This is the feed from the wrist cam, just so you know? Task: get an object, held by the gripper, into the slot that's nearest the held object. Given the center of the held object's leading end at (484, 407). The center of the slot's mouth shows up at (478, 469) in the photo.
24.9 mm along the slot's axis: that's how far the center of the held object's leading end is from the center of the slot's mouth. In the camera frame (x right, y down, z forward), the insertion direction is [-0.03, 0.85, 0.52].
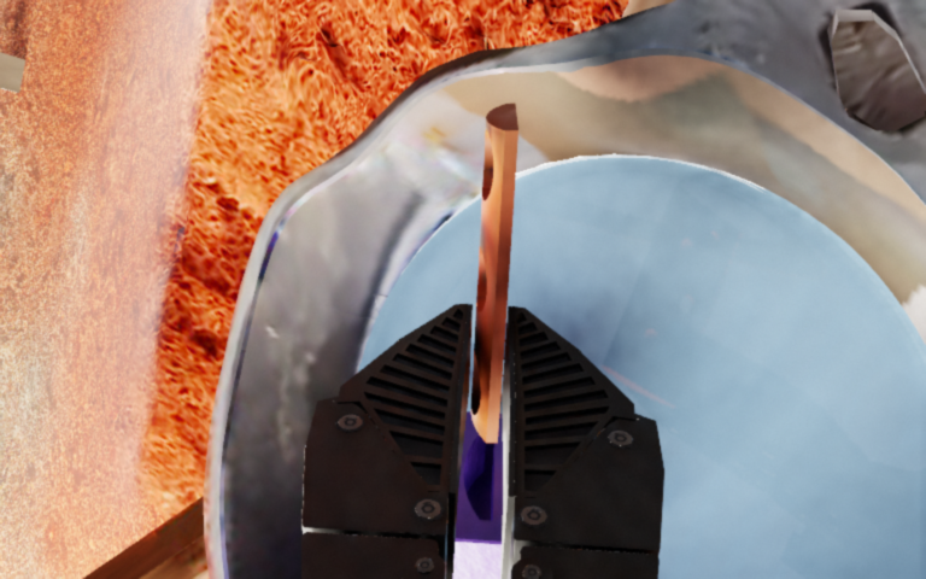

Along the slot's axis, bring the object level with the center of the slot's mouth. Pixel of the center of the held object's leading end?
(480, 476)
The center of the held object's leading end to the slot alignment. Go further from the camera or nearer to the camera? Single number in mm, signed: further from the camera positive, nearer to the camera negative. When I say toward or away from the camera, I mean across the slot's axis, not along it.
2.5
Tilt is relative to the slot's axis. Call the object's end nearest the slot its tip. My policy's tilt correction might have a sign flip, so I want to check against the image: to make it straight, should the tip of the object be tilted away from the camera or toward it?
The tip should be tilted away from the camera.
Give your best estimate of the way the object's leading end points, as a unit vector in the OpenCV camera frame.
[-0.03, 0.93, 0.36]
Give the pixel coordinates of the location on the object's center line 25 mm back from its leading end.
(488, 319)
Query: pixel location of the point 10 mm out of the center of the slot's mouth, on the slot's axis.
(480, 443)
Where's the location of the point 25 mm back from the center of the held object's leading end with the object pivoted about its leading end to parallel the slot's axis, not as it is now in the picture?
(489, 328)
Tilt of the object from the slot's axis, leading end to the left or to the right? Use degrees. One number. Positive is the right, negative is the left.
1
